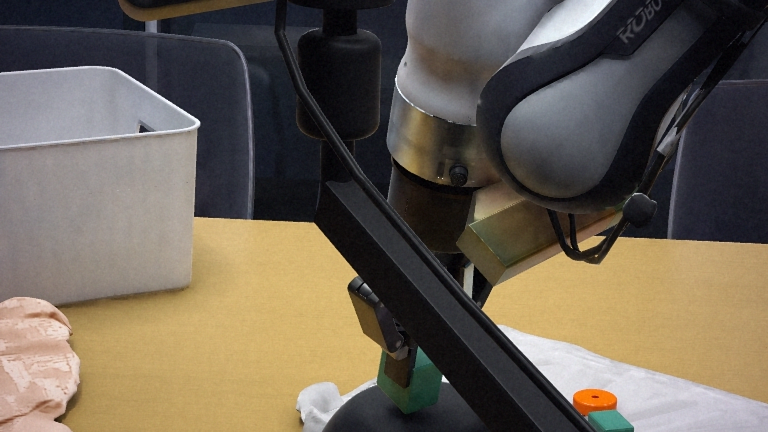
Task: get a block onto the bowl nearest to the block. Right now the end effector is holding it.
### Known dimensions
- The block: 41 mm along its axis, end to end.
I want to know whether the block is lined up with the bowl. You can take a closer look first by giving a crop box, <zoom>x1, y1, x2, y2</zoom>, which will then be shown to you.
<zoom>270, 172, 530, 432</zoom>
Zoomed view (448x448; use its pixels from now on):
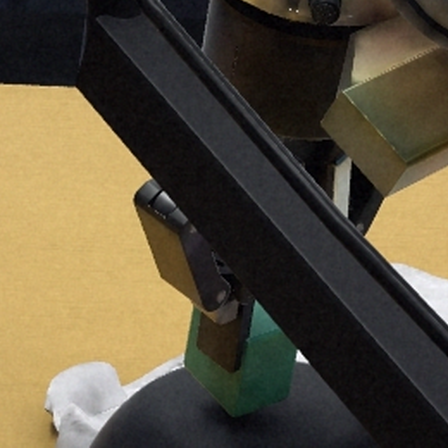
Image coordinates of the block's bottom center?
(234, 382)
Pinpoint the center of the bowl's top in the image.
(262, 398)
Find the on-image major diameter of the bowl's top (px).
221 px
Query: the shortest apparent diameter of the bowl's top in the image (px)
87 px
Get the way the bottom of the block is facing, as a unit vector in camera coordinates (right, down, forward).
[-0.14, 0.81, 0.57]
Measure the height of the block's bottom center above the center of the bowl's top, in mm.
12.7 mm
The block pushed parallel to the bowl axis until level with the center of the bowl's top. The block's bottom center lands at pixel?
(234, 411)
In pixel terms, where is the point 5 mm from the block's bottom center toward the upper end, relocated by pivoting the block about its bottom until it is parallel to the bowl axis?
(235, 371)
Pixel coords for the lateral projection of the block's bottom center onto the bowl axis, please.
(263, 370)
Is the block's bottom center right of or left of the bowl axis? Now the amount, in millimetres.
Left, 11.7 mm
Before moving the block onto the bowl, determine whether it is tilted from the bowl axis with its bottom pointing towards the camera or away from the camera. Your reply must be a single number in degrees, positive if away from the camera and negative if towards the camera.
18
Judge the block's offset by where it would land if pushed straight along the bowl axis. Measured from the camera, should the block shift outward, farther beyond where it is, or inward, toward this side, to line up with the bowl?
Outward
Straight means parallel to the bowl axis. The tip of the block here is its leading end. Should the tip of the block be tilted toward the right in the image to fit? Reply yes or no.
yes
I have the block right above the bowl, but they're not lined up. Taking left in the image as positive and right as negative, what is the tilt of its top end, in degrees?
-7°
